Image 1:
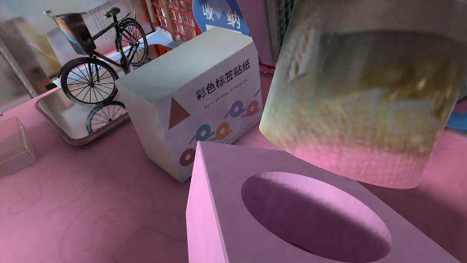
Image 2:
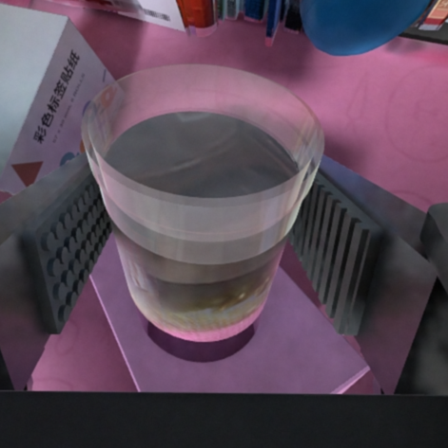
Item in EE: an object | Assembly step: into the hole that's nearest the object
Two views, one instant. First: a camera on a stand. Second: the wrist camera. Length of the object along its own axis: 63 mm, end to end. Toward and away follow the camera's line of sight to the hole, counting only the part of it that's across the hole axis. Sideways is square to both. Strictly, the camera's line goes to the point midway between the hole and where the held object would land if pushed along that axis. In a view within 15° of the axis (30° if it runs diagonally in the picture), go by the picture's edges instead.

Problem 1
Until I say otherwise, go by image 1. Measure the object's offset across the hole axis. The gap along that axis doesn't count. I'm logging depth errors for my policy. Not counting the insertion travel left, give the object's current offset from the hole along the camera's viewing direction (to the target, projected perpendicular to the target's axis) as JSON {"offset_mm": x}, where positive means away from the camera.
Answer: {"offset_mm": -3}
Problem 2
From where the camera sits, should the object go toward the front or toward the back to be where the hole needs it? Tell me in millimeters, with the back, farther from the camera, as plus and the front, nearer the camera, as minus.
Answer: +3 mm
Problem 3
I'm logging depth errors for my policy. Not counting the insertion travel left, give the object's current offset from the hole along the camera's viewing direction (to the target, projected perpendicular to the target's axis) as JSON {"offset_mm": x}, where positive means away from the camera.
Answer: {"offset_mm": -3}
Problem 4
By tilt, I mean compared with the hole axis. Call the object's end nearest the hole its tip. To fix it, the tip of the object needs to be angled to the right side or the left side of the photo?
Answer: It needs to be angled to the right side.
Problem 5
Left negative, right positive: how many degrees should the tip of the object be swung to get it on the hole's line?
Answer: 3°
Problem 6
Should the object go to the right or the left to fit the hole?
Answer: It should go to the left.
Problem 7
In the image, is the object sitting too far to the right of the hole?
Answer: Yes
